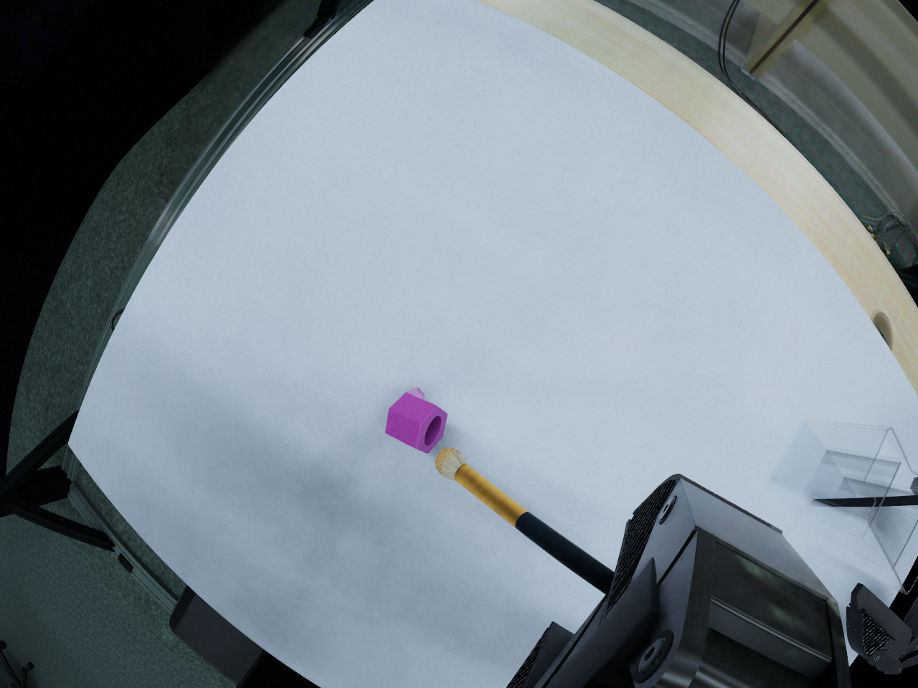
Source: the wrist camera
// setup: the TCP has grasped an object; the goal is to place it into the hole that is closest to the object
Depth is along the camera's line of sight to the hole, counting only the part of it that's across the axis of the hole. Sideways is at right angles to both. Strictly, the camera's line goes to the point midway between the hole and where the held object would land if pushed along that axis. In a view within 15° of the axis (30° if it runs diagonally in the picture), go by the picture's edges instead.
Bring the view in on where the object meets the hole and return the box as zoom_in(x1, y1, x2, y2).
zoom_in(370, 350, 550, 530)
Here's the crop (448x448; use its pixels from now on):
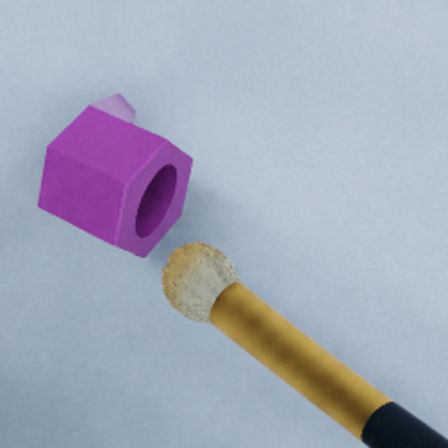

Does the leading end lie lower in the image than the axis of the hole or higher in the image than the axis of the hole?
lower

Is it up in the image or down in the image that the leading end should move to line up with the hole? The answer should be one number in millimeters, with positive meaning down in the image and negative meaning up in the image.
-8.0

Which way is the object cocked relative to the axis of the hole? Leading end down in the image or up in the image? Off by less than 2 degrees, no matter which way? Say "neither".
up

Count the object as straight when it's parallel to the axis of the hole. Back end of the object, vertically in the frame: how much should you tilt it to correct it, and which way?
9°, up

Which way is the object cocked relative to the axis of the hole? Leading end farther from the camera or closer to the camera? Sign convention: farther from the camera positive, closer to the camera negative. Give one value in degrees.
20

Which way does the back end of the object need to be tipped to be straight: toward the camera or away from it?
The back end needs to be tipped away from the camera.
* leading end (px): (174, 260)
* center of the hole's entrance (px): (156, 201)
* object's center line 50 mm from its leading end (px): (373, 416)
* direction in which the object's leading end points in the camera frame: [-0.59, -0.26, 0.76]
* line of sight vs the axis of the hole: 63 degrees
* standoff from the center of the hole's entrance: 7.9 mm
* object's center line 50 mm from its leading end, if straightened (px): (438, 379)
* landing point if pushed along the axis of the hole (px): (138, 242)
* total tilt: 22 degrees
